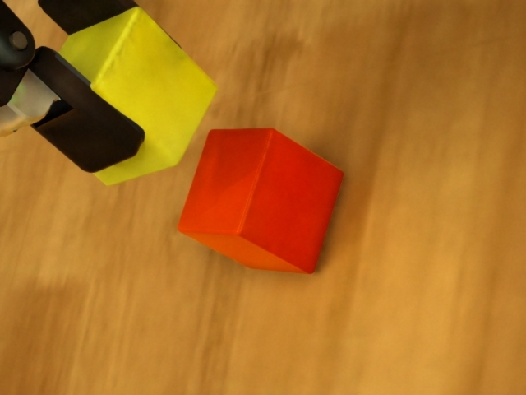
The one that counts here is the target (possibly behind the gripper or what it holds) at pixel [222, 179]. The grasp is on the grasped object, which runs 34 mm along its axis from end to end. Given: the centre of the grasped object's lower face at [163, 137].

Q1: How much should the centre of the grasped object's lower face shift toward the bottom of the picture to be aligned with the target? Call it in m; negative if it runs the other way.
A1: 0.0021

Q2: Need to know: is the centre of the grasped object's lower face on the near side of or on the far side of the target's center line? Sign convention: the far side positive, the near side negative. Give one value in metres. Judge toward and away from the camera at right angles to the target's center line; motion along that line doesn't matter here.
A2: 0.0028

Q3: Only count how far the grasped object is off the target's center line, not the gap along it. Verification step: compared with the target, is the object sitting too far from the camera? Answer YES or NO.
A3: YES

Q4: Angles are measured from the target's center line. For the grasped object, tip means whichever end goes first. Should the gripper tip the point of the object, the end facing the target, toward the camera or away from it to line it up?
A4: Away from it

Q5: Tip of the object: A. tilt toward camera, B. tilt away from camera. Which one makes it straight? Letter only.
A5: B

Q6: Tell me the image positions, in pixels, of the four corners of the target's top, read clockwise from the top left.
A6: [208, 127], [273, 126], [238, 235], [173, 230]

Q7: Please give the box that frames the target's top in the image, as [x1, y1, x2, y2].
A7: [173, 126, 273, 235]

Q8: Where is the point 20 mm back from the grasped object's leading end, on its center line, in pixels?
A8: [115, 91]

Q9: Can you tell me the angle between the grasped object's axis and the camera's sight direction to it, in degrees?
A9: 62.3

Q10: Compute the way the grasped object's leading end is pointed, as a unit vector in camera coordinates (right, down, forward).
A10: [0.60, 0.59, 0.54]

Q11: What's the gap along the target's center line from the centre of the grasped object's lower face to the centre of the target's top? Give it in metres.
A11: 0.0233 m

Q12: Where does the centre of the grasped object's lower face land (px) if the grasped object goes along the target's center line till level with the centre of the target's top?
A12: [221, 170]
